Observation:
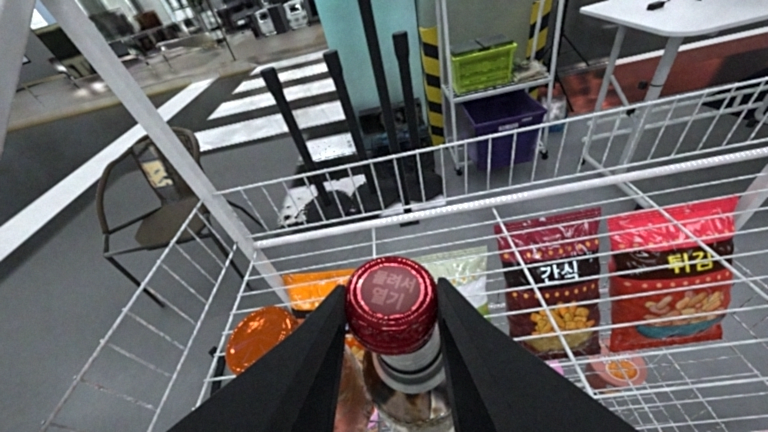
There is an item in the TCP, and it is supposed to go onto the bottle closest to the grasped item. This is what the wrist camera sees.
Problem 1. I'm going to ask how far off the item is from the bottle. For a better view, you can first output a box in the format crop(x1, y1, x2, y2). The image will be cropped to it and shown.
crop(320, 230, 510, 420)
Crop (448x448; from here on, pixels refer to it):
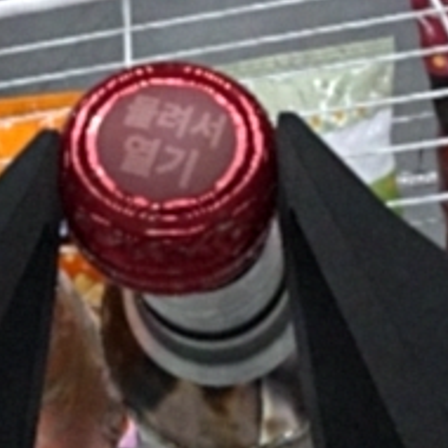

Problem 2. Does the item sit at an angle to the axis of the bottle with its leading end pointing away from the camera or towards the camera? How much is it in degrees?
2° towards

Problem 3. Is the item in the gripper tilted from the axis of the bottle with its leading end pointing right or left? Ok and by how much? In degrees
9° left

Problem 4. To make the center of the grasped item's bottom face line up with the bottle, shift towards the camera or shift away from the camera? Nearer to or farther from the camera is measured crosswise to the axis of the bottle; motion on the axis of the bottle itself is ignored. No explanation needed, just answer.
Away

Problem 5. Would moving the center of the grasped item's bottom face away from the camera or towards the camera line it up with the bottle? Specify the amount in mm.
4.5 mm away
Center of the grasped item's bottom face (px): [169, 193]
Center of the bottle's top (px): [198, 220]
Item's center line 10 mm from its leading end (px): [167, 159]
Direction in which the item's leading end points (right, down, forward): [0.05, 0.78, 0.62]
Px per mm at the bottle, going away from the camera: 4.6
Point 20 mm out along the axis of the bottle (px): [181, 169]
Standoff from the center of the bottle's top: 21.5 mm
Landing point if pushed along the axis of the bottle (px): [189, 246]
